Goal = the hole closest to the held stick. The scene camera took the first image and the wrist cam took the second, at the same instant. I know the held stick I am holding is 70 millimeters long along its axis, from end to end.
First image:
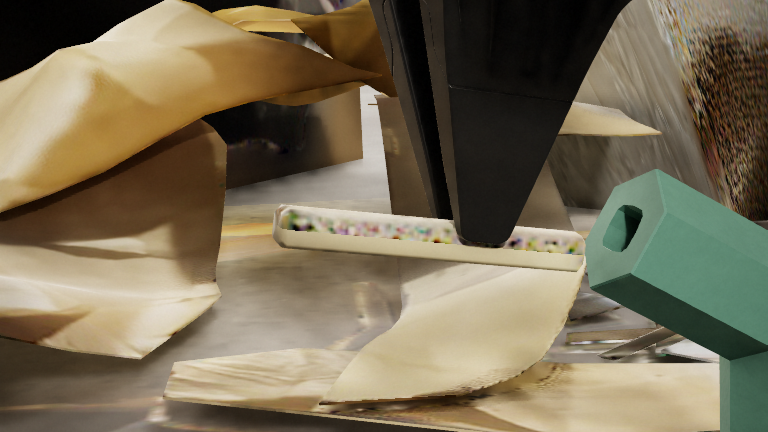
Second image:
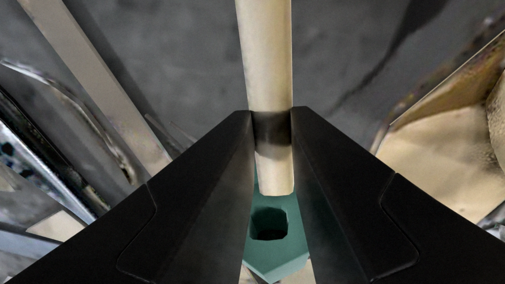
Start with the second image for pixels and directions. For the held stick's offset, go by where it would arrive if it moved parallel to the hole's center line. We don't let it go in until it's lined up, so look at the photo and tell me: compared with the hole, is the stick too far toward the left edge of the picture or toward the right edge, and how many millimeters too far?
Toward the right edge, 4.5 mm

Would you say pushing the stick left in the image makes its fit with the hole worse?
No

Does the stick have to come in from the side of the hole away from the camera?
Yes

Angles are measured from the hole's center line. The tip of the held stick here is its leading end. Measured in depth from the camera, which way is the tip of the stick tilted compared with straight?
Toward the camera

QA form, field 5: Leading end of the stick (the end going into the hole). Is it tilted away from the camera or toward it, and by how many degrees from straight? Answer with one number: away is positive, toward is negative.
-20°
